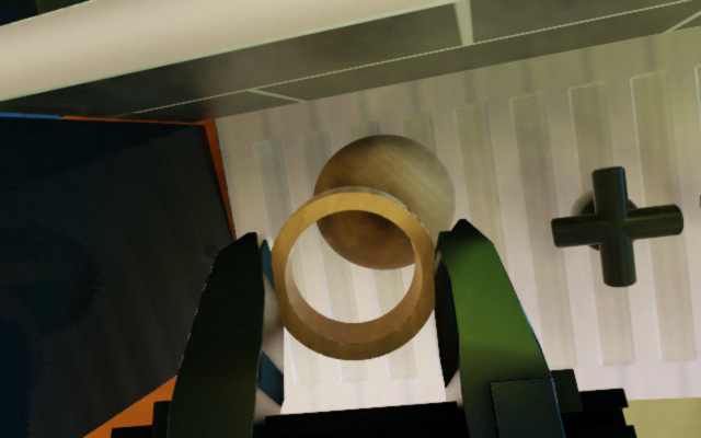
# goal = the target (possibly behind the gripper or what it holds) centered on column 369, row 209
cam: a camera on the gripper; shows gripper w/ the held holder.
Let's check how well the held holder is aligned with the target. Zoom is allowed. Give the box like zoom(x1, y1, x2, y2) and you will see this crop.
zoom(260, 150, 470, 360)
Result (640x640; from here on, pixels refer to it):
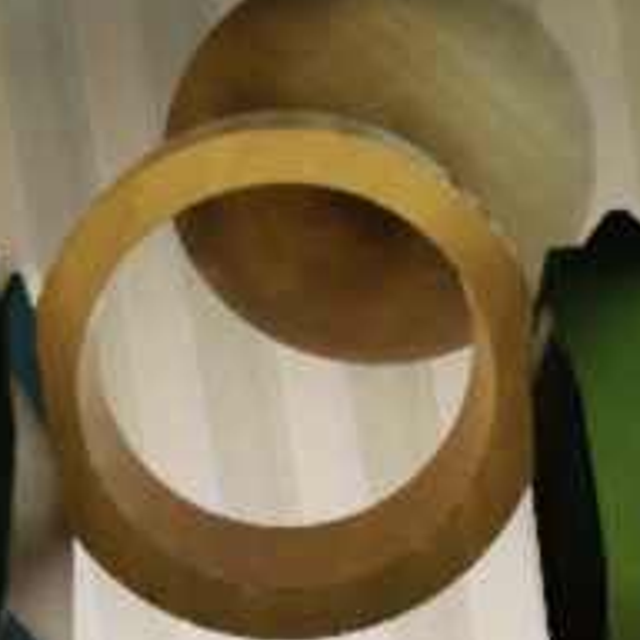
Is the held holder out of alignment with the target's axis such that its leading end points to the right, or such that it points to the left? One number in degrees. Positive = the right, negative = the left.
-13
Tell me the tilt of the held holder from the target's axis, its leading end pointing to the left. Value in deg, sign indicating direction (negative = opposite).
+13
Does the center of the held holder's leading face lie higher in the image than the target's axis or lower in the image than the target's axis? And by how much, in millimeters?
Lower, 13.8 mm
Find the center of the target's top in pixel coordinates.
(333, 181)
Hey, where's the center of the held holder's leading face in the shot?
(285, 346)
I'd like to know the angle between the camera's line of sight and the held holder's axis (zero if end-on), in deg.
13°
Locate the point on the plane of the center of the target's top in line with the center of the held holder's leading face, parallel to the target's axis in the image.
(296, 335)
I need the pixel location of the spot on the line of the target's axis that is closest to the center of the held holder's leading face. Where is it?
(323, 188)
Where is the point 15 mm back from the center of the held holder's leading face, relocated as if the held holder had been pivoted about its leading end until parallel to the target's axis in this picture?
(242, 387)
